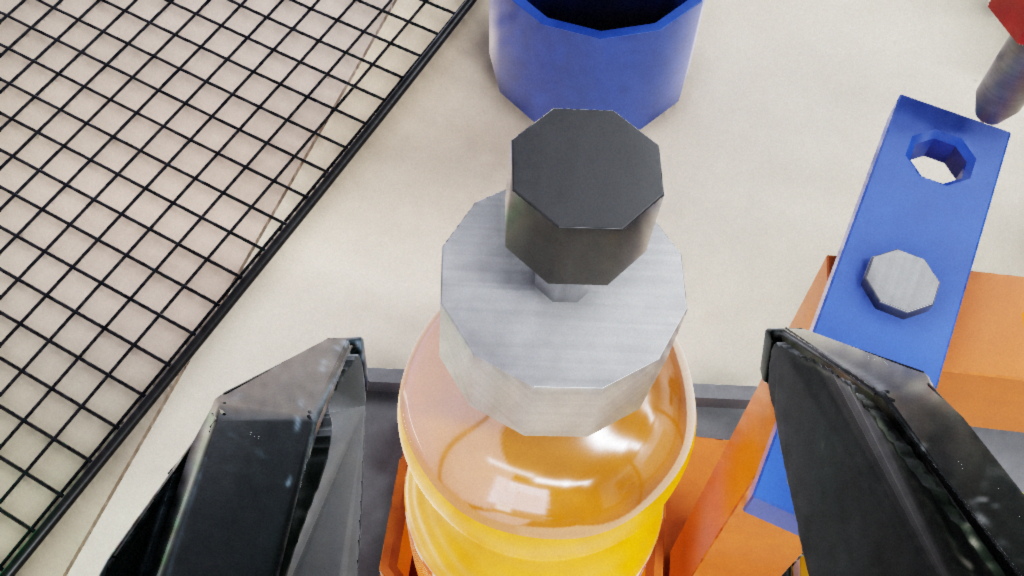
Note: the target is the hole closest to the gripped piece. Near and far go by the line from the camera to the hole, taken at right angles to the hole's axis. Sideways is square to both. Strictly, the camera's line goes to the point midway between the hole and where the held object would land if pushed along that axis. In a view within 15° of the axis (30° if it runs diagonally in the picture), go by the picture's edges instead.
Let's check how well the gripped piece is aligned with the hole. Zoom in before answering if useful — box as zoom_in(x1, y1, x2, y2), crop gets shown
zoom_in(814, 0, 1024, 210)
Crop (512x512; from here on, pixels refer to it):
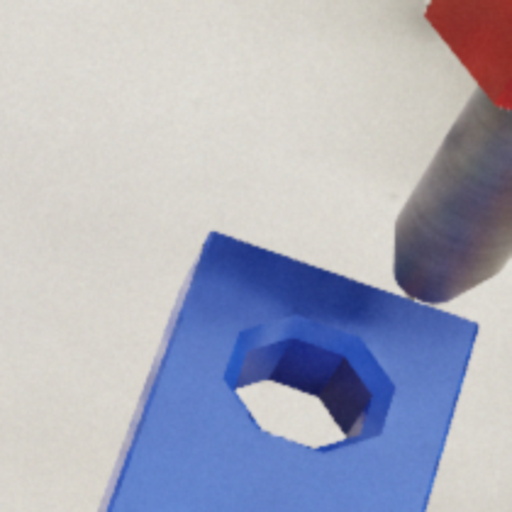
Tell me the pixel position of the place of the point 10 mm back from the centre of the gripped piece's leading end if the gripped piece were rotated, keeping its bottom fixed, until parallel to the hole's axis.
(494, 172)
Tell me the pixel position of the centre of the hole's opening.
(309, 382)
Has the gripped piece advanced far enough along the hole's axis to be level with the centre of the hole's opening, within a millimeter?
No
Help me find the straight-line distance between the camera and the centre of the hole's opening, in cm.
17.7 cm
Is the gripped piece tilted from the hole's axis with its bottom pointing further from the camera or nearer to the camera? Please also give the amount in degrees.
1° nearer
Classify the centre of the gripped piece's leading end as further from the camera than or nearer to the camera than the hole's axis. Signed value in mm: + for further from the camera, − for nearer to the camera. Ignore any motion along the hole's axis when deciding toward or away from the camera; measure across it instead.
+7
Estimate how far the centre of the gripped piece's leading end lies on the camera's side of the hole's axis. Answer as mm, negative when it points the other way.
-7
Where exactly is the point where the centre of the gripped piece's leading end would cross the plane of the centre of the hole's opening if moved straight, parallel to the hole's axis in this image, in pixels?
(392, 332)
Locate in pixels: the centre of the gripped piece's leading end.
(425, 280)
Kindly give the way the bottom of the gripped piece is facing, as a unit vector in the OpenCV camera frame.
[-0.02, 0.51, 0.86]
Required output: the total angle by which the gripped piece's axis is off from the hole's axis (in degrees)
1
